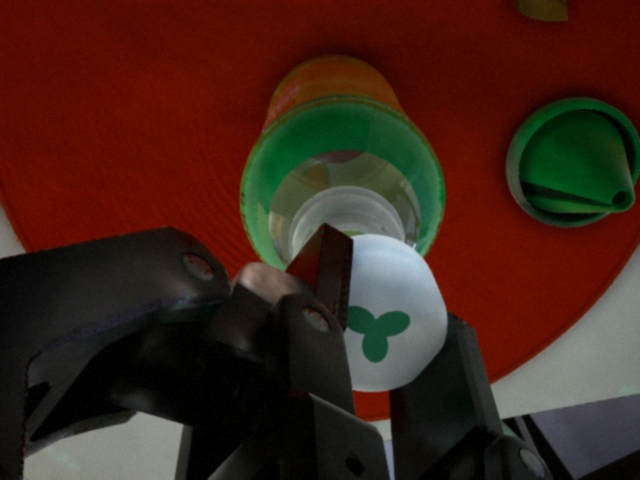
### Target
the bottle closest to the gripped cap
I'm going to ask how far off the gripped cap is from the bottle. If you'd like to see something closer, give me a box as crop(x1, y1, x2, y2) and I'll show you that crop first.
crop(210, 210, 470, 470)
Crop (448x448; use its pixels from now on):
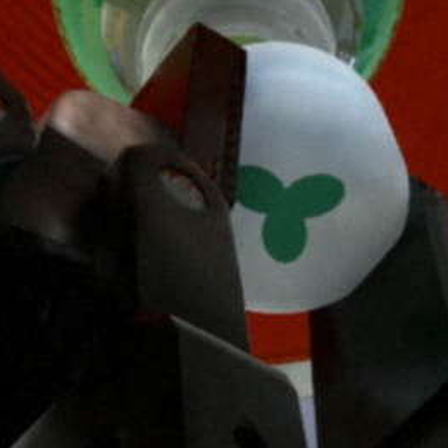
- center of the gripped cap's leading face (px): (272, 149)
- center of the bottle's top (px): (240, 101)
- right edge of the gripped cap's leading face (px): (388, 134)
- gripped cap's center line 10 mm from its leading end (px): (278, 183)
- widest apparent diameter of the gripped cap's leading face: 234 px
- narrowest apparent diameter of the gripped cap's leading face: 213 px
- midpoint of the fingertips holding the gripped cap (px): (274, 167)
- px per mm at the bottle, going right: 6.8
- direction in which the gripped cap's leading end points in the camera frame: [-0.01, -0.33, 0.95]
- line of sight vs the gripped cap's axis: 24°

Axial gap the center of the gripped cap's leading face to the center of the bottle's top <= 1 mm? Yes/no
no
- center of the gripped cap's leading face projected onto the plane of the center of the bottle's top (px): (262, 86)
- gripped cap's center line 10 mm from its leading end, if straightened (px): (277, 185)

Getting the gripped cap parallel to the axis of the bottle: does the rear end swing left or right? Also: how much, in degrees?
1° left

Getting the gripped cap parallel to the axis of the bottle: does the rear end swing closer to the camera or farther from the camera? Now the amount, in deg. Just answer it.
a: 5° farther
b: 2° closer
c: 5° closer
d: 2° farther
d

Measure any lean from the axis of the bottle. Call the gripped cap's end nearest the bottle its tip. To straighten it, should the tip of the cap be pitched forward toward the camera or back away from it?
The tip should be pitched forward toward the camera.

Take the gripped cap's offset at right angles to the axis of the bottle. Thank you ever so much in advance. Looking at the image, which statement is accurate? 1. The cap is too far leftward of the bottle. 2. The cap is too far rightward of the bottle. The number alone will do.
2

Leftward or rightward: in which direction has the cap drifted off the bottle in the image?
Rightward

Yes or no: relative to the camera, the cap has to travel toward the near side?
No

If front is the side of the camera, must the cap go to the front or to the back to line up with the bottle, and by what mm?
To the back, 2.1 mm.
